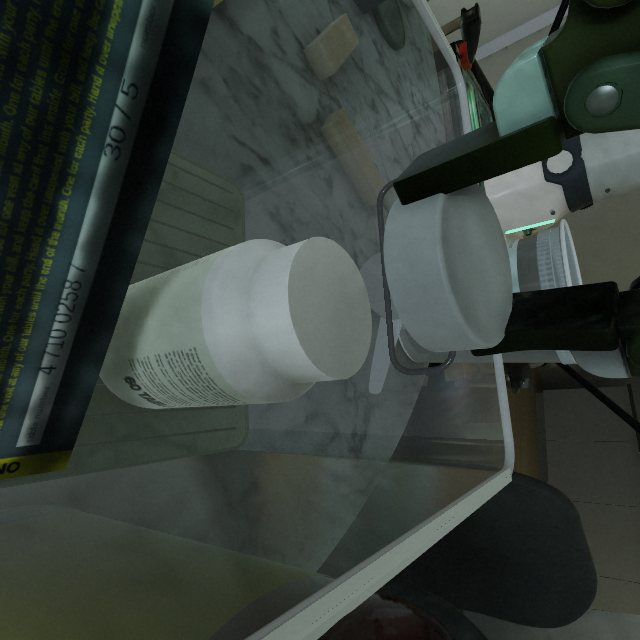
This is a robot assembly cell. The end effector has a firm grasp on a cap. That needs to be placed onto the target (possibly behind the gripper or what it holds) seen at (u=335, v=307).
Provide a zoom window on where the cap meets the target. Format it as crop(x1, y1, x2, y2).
crop(230, 160, 540, 470)
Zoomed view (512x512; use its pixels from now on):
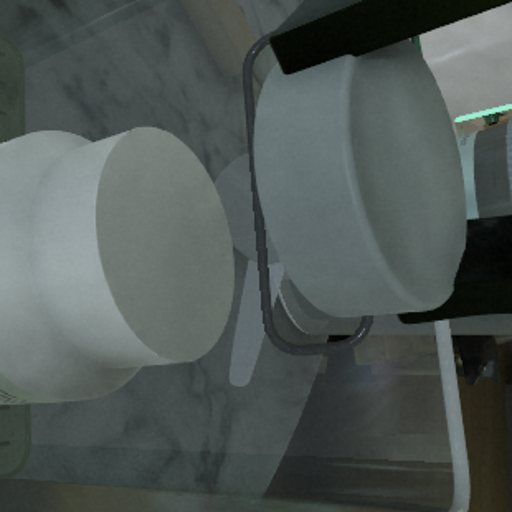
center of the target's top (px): (174, 243)
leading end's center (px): (328, 184)
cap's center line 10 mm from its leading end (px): (383, 172)
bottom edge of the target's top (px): (200, 359)
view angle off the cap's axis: 63°
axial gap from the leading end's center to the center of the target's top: 21.5 mm
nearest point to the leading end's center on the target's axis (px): (290, 218)
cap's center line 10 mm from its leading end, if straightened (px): (385, 171)
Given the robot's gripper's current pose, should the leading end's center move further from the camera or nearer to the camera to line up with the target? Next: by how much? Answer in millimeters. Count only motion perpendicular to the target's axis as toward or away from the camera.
19.6 mm nearer
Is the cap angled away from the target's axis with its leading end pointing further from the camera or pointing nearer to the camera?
further
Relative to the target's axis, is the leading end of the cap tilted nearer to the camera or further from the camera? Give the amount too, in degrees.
7° further
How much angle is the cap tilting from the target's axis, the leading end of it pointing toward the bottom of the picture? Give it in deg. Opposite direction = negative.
0
